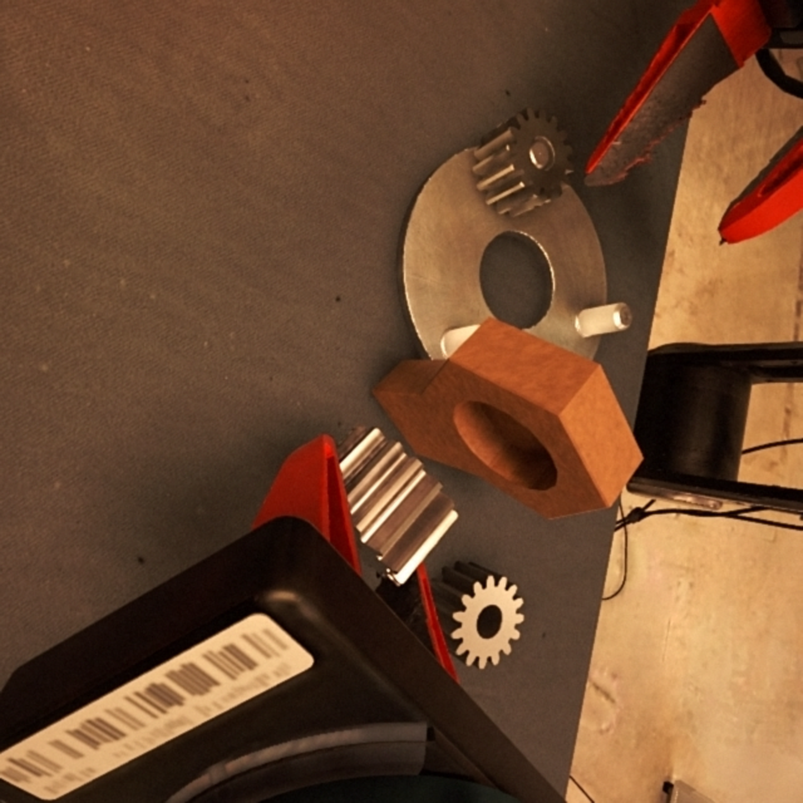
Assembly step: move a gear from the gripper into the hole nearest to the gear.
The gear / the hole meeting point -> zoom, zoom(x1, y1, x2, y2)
zoom(240, 250, 630, 640)
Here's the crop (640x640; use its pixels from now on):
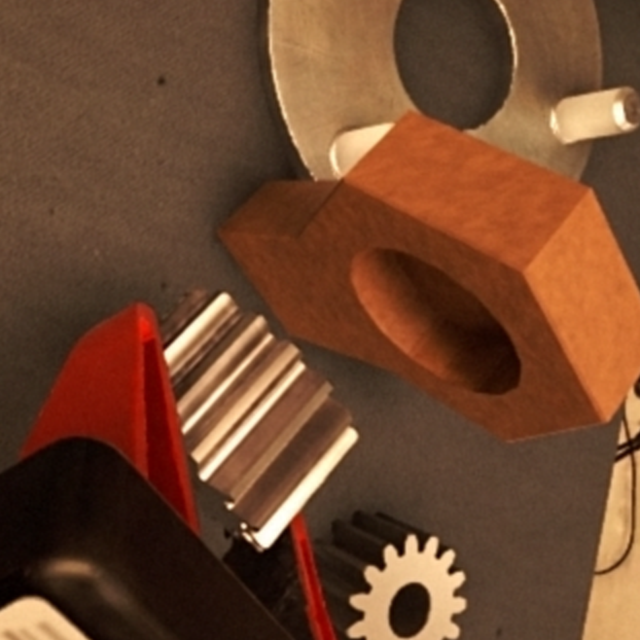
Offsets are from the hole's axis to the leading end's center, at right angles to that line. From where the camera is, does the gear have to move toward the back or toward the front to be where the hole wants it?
back
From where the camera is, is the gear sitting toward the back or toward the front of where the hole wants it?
front
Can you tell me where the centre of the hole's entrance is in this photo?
(431, 323)
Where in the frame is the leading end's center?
(269, 366)
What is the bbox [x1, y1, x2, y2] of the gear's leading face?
[187, 285, 357, 444]
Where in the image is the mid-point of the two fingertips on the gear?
(204, 411)
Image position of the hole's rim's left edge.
(353, 257)
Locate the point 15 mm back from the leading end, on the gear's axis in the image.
(215, 425)
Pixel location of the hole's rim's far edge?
(401, 350)
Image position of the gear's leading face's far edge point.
(254, 391)
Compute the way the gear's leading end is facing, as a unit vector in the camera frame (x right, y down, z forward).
[0.65, -0.66, 0.37]
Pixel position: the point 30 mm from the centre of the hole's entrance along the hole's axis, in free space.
(344, 427)
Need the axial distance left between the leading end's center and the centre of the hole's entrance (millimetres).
34.5
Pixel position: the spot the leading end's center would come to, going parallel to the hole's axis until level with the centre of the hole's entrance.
(378, 246)
